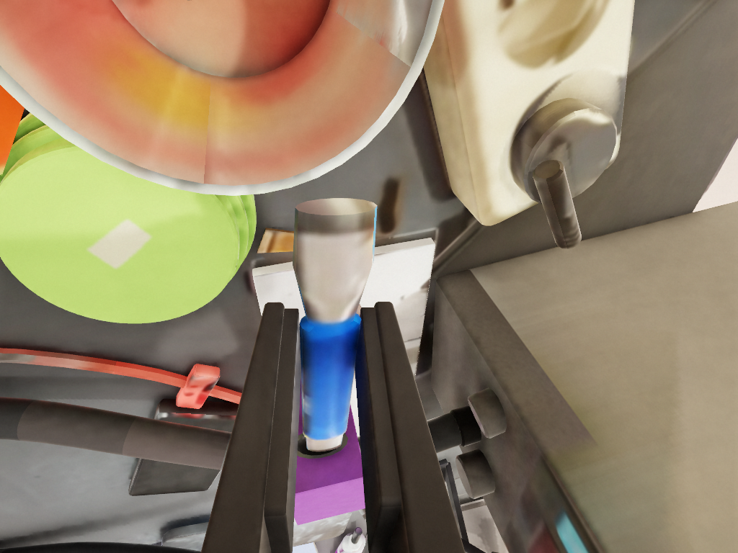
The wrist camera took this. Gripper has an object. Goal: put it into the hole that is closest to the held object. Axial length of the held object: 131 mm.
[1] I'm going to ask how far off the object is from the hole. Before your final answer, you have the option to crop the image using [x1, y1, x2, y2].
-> [240, 360, 410, 530]
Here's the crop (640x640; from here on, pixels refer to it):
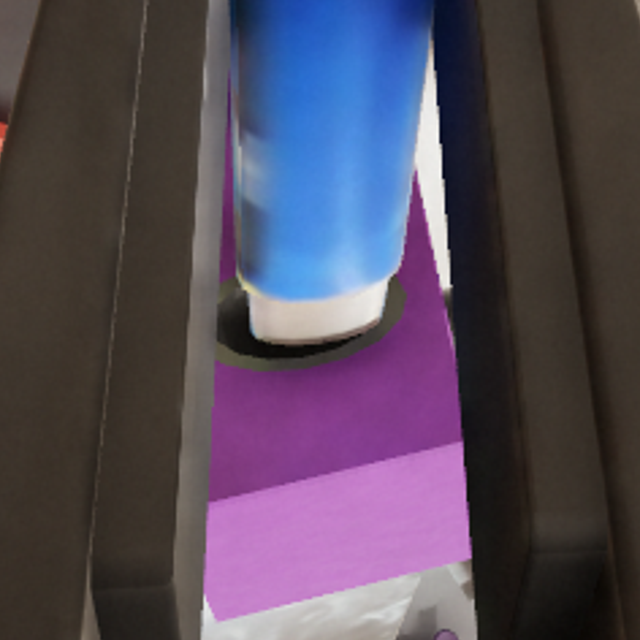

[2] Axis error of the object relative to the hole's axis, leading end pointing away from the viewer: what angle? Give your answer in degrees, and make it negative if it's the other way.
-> 13

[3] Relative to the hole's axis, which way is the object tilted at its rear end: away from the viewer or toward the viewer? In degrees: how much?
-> toward, 13°

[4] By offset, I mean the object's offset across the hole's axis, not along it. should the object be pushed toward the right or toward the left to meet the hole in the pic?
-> toward the left

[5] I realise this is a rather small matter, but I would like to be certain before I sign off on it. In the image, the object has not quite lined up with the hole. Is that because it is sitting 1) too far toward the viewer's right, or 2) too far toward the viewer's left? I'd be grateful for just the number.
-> 1

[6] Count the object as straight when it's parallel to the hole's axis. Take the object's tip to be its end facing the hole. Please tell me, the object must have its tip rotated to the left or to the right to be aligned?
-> To the right.

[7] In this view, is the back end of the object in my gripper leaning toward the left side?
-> No

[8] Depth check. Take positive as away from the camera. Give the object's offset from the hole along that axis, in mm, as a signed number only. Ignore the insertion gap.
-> -3

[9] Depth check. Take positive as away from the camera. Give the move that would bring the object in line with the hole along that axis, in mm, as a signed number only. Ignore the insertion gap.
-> +3
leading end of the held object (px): (317,323)
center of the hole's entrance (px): (298,311)
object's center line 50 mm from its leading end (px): (326,158)
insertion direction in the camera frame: [0.03, 0.75, 0.66]
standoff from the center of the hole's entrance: 2 mm
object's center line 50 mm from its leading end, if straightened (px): (254,45)
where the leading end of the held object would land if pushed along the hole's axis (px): (319,333)
